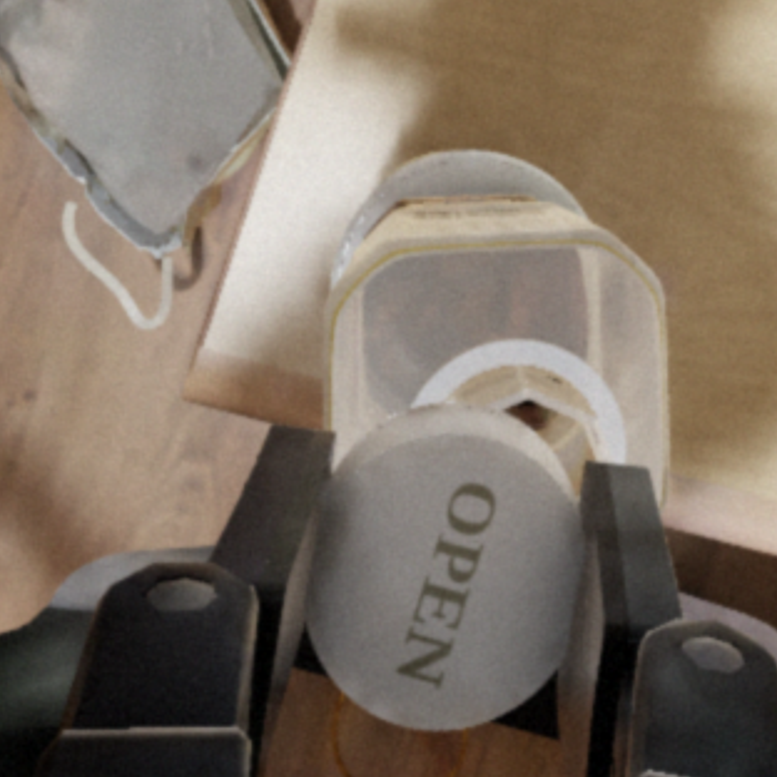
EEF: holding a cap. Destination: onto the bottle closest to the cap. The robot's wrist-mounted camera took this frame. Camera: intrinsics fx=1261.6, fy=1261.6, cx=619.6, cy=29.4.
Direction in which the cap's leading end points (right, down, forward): [-0.13, 0.15, 0.98]
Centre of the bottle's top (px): (524, 490)
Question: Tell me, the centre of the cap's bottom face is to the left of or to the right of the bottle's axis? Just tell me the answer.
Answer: Left
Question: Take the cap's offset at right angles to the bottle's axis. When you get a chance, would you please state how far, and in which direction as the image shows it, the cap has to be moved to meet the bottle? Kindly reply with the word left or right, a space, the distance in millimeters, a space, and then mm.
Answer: right 10 mm
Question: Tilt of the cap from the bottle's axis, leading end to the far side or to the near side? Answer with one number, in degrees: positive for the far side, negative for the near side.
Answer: 4
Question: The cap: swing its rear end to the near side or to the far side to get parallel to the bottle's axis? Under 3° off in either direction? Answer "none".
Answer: Far side
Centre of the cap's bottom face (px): (447, 535)
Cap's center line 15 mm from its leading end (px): (446, 568)
